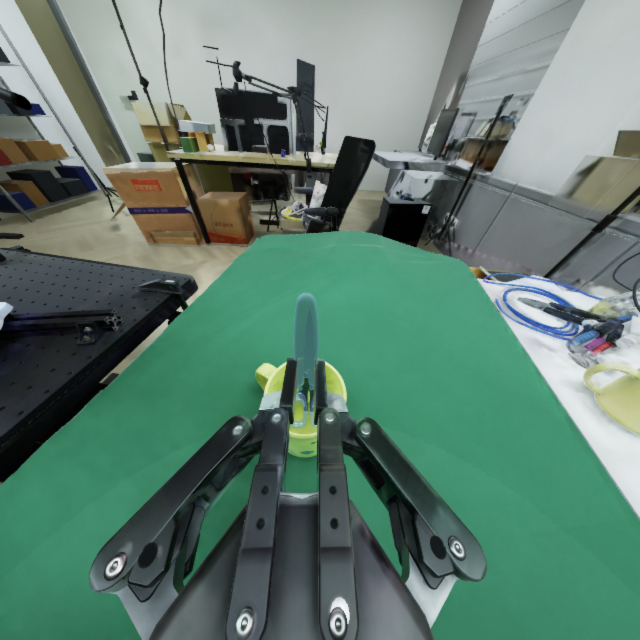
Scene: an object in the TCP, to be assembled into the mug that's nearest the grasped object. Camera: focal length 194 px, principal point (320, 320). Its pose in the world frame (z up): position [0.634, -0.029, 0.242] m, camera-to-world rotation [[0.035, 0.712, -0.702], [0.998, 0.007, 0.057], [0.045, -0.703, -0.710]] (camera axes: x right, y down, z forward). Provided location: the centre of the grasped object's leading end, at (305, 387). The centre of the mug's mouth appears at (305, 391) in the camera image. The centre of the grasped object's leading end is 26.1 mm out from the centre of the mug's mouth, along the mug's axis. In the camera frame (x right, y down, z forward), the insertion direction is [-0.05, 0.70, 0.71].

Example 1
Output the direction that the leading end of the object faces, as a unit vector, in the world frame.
[-0.07, -0.01, -1.00]
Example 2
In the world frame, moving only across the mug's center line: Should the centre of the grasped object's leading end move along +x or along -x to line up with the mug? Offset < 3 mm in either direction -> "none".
-x
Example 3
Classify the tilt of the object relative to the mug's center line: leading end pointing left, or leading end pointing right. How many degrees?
0 degrees
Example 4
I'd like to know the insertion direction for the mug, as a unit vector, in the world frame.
[0.00, 0.00, -1.00]
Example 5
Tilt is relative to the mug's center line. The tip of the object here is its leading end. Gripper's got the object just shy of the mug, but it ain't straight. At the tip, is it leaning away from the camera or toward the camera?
Away
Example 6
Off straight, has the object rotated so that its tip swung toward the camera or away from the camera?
Away from the camera
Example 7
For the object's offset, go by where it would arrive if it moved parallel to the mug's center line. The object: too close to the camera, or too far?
Too close
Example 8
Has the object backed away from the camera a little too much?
No
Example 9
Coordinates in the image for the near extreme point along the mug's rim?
(306, 434)
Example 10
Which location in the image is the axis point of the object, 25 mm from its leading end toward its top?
(306, 375)
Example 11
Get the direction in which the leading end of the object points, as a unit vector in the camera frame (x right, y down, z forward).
[-0.06, 0.65, 0.76]
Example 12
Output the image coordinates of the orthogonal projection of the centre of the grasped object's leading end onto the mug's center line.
(305, 379)
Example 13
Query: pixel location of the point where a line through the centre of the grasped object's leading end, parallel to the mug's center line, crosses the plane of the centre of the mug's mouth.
(306, 399)
